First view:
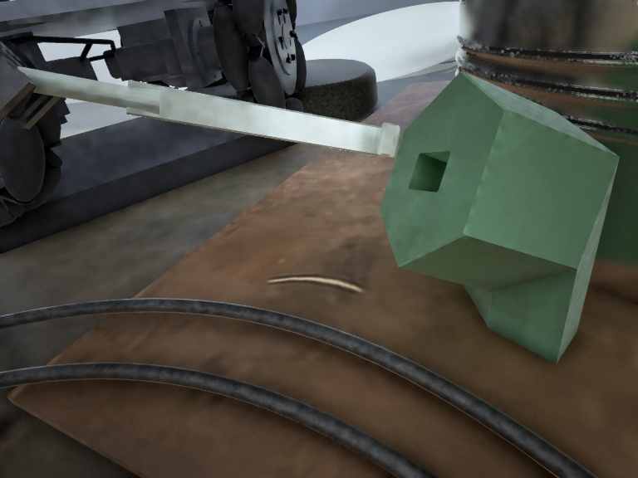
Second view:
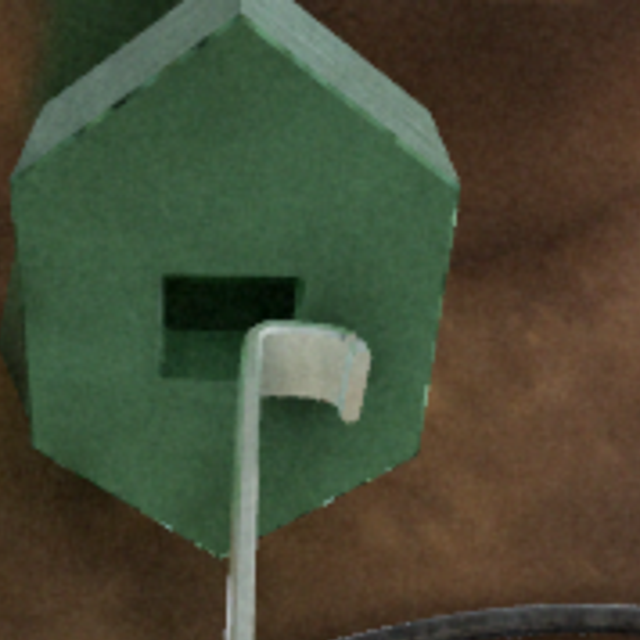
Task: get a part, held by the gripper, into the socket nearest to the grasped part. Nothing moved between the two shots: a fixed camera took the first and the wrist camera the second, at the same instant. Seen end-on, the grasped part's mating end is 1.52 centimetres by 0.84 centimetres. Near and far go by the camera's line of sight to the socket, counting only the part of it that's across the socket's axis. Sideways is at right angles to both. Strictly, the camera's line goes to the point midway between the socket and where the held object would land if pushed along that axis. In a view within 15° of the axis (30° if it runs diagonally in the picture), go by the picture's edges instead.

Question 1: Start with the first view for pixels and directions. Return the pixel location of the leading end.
(393, 142)
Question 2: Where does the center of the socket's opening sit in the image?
(427, 171)
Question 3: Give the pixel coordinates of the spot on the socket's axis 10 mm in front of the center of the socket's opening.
(400, 162)
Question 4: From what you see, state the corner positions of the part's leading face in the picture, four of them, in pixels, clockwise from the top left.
(387, 128), (405, 126), (399, 158), (382, 156)
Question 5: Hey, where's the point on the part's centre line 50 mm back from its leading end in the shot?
(212, 110)
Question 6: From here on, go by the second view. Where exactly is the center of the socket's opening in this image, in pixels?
(228, 329)
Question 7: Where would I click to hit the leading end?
(301, 356)
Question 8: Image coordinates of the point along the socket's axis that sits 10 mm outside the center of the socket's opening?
(228, 357)
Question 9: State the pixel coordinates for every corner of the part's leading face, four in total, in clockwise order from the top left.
(256, 316), (357, 324), (344, 394), (248, 386)
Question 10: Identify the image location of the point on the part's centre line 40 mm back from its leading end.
(302, 561)
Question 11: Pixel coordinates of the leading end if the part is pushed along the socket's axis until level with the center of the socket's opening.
(296, 304)
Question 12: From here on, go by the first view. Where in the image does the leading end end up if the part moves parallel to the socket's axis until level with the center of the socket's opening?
(446, 161)
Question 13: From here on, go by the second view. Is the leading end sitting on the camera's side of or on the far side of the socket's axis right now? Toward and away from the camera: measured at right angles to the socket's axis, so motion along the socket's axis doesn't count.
Camera's side
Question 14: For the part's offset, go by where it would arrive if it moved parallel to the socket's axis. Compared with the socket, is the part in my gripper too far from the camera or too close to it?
It's too close to the camera.
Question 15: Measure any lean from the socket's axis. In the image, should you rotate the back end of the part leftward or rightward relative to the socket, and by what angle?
Rightward, 2°
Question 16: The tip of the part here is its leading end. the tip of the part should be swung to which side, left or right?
left
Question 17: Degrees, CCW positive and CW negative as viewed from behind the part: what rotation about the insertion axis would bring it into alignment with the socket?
3°
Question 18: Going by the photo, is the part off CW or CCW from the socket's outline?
It's off 3° CW.
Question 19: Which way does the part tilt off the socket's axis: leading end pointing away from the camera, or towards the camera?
Towards
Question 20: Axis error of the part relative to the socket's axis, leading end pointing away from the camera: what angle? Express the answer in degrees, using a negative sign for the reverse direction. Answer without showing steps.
-9
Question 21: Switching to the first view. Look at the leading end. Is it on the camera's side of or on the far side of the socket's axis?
Camera's side
